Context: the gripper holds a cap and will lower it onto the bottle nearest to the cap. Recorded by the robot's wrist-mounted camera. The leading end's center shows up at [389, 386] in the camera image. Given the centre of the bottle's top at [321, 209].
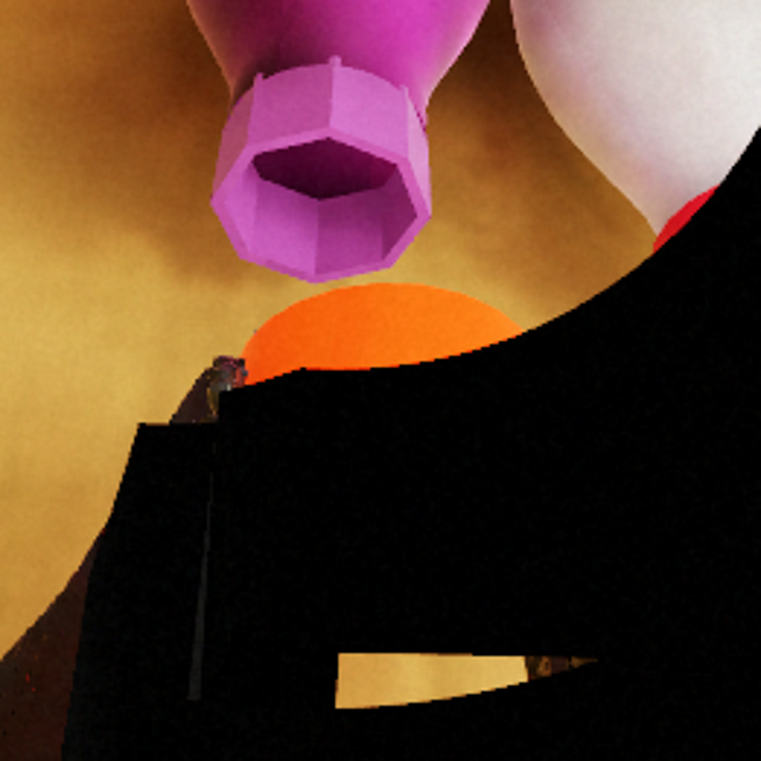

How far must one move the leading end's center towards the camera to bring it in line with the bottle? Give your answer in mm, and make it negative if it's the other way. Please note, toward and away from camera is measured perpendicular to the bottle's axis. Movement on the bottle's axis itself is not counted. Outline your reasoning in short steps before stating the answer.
Leading end at [389, 386], bottle at [321, 209]
Gap along the axis ≈ 22.2 mm
Pushed straight on, it lands at [389, 218]
Its miss has a component of 7.6 px away from the camera
Scale that way ≈ 6.27 px/mm
Offset = 7.6 / 6.27 = 1.2 mm
=> 1.2

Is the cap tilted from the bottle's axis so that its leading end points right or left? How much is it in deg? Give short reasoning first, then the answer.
Leading end at [389, 386]
10 mm back along its center line: [388, 481]
If it were straight, that would be at [389, 481]
The difference has a component of 0.8 px left
At about 11.02 px/mm, that's 0.8 / 11.02 = 0.1 mm
Its rear end leans asin(0.1 / 10) = 1° that way, so its leading end points right
=> right, 1°

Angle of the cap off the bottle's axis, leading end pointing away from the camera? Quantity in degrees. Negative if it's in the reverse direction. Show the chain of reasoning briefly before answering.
If it were straight, the cap would be seen about 54° from end-on
It's seen about 54° from end-on
Its rear end leans 54 - 54 = 0°
=> 0
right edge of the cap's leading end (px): [542, 388]
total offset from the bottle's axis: 7.9 mm
